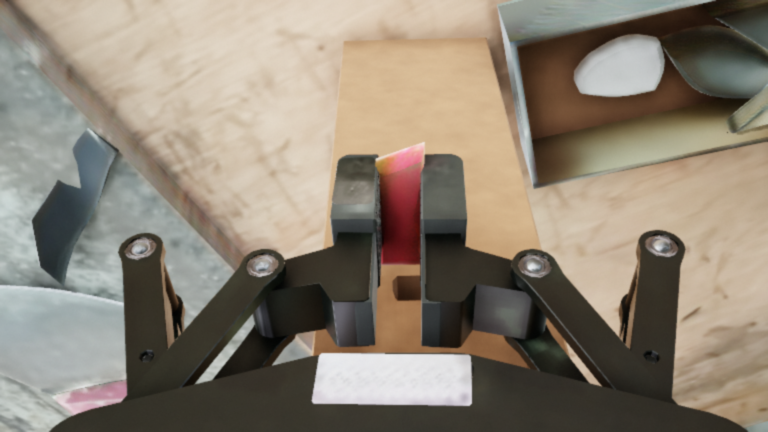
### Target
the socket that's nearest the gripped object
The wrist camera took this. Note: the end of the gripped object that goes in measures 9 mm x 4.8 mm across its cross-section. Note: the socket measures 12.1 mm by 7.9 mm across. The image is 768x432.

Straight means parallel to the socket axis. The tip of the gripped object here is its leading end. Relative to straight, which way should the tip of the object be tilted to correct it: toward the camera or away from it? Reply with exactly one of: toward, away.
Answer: away
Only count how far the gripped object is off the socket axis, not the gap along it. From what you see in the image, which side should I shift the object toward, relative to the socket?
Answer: The right
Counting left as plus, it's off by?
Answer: 3.9 mm
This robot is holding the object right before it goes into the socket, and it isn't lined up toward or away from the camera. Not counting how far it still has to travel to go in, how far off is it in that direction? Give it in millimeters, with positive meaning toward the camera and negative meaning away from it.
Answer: +4.5 mm
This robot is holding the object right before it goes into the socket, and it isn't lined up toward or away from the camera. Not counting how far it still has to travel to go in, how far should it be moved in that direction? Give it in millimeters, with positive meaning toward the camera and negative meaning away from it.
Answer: -4.5 mm
